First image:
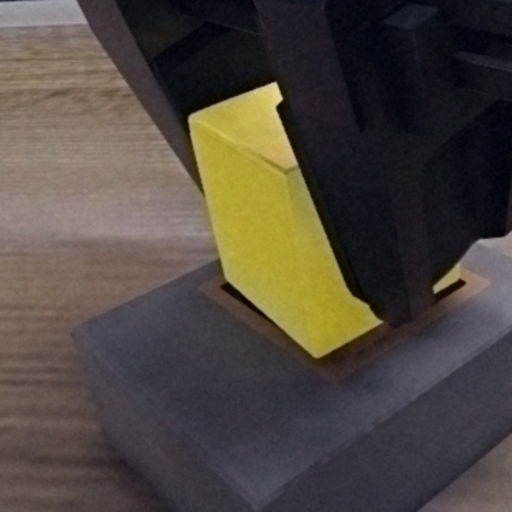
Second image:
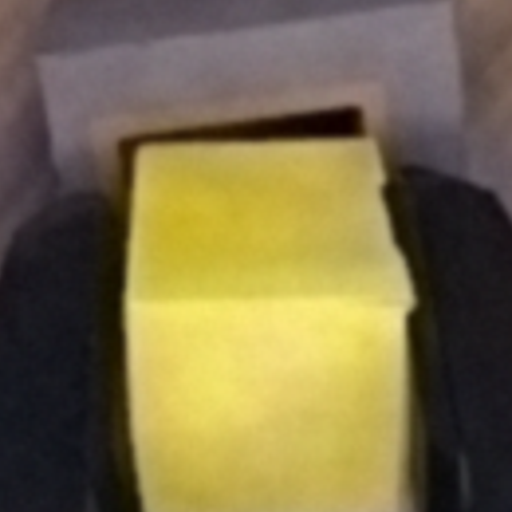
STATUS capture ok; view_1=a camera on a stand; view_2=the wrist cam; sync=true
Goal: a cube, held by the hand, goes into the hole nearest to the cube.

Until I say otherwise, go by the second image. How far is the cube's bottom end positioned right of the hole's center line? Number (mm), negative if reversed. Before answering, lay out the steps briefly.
Leading end at (257, 239), hole at (254, 230)
Gap along the axis ≈ 1.2 mm
Pushed straight in, it lands at (256, 234)
Its miss has a component of 1.5 px right
Scale that way ≈ 8.03 px/mm
Offset = 1.5 / 8.03 = 0.2 mm
Answer: 0.2
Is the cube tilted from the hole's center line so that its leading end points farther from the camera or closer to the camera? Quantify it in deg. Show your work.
Leading end at (257, 239)
30 mm back along its center line: (270, 414)
If it were straight, that would be at (272, 396)
The difference has a component of 17.5 px farther from the camera
At about 8.25 px/mm, that's 17.5 / 8.25 = 2.1 mm
Its back end leans asin(2.1 / 30) = 4° that way, so its leading end points closer to the camera
Answer: 4 degrees closer
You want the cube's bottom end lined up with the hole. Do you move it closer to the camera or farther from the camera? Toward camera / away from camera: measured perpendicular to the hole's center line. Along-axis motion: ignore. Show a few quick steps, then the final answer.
The second image: leading end at (257, 239), hole at (254, 230)
The first image: leading end at (338, 280), hole at (341, 284)
Let g be the gap along the axis, d the offset away from the second image's camera, and s the offset to the right in the second image
s ≈ 0.2 mm
In the second image it looks 1.2 mm out along the axis: 0.51 g + 0.86 d = 1.2
In the first image it looks 0.7 mm out along the axis: 0.83 g - 0.35 d - 0.43 s = 0.7
Solving: g = 1.2 mm, d = 0.7 mm
Answer: closer
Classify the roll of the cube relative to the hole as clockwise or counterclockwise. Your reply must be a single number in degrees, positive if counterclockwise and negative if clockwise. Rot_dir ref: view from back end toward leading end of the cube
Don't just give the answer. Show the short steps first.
Across its leading end, its midline runs from (140, 243) to (372, 236)
Matched to the hole, that would run from (142, 254) to (372, 225)
So it's rolled about 7° clockwise
Answer: -7
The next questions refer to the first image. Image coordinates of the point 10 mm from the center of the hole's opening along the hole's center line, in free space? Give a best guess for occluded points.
(338, 233)
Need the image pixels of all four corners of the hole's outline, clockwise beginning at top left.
(218, 286), (345, 223), (468, 282), (335, 366)
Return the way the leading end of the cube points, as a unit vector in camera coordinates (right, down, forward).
[0.13, 0.80, 0.58]
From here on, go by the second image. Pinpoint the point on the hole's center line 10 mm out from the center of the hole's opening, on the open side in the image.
(258, 275)
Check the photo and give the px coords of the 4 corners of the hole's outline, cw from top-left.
(115, 138), (362, 104), (385, 316), (152, 348)
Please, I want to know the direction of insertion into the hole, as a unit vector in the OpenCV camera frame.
[-0.04, -0.30, 0.95]
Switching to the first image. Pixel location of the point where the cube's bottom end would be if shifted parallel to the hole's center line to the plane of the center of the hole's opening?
(339, 286)
